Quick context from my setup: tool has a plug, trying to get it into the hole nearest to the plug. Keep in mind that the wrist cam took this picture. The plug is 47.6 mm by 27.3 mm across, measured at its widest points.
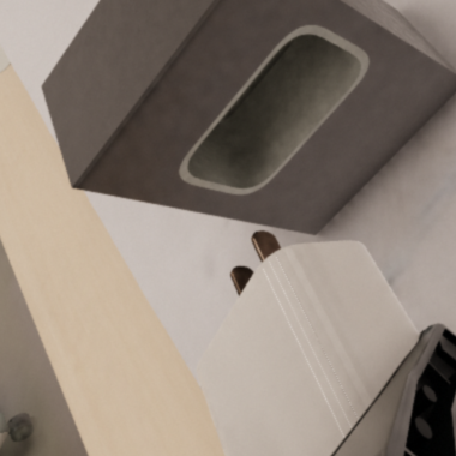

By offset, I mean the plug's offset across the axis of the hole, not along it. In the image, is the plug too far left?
Yes

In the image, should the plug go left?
No

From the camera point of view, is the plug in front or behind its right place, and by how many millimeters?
Behind, 6.9 mm

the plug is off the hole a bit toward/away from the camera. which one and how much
away, 6.9 mm

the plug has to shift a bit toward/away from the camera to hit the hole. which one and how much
toward, 6.9 mm

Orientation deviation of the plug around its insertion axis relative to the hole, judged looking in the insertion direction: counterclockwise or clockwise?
counterclockwise
